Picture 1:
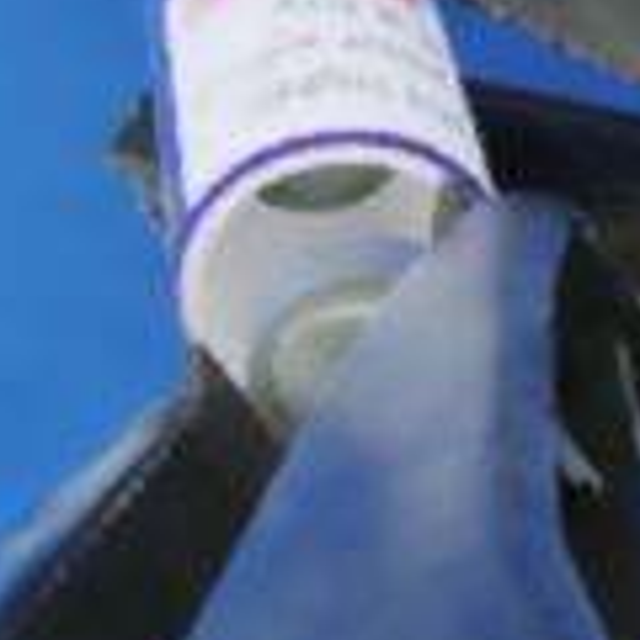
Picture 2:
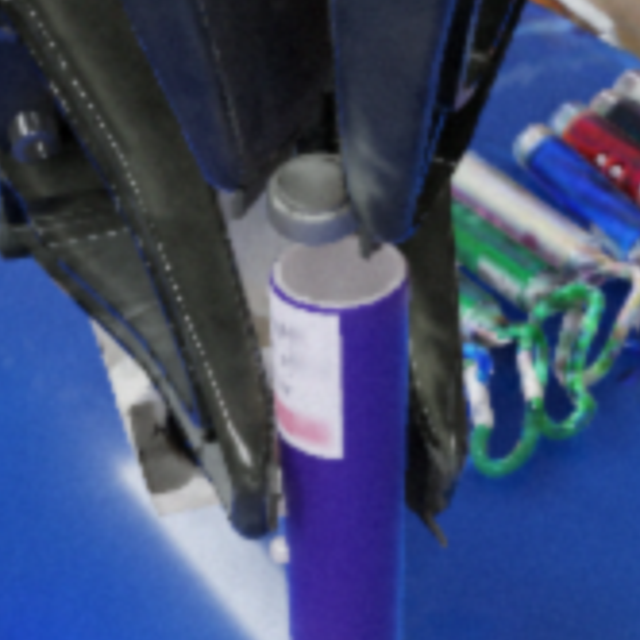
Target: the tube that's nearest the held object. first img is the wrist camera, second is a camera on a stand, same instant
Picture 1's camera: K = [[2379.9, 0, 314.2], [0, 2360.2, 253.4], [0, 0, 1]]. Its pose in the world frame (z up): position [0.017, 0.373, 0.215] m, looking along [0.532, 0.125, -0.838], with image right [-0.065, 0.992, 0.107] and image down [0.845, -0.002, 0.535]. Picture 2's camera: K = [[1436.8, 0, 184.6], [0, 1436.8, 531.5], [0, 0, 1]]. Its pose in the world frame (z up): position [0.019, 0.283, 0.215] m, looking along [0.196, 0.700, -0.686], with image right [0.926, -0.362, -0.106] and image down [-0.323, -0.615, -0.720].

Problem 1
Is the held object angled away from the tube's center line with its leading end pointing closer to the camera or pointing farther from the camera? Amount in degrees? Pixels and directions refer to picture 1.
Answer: 7.6 degrees farther
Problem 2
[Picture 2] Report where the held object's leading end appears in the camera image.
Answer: (316, 211)
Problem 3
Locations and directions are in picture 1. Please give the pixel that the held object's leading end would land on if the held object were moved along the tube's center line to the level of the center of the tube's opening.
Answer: (354, 242)
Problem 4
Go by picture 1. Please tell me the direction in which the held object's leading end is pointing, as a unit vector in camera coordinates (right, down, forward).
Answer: [0.11, -0.46, 0.88]
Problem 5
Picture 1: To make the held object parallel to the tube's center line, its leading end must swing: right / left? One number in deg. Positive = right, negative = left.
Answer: -11.3
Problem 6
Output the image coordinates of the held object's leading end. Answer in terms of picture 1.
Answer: (376, 339)
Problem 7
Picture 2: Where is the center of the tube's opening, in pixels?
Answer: (339, 270)
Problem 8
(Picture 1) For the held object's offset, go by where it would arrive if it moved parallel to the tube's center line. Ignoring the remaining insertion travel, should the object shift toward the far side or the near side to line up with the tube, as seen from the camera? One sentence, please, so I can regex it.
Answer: It should shift toward the far side.
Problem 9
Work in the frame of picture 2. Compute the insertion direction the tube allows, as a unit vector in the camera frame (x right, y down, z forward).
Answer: [0.11, 0.72, 0.69]
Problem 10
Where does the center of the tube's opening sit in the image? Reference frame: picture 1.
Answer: (340, 281)
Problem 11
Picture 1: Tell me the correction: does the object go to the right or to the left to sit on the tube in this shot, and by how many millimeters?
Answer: To the left, 0.8 millimeters
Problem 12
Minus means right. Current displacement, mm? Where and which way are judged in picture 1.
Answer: -0.8 mm
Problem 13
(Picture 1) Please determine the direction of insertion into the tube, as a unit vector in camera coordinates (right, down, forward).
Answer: [-0.11, -0.54, 0.84]
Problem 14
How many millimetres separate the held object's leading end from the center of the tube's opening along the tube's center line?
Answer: 6.5 mm
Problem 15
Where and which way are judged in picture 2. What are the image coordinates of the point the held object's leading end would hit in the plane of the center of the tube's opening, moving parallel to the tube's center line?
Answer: (319, 273)
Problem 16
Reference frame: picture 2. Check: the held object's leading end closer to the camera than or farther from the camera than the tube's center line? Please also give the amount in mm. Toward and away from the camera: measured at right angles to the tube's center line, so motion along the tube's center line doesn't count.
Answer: 0.4 mm closer
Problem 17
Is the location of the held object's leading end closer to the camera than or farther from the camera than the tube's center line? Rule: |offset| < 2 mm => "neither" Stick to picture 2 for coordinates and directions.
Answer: neither
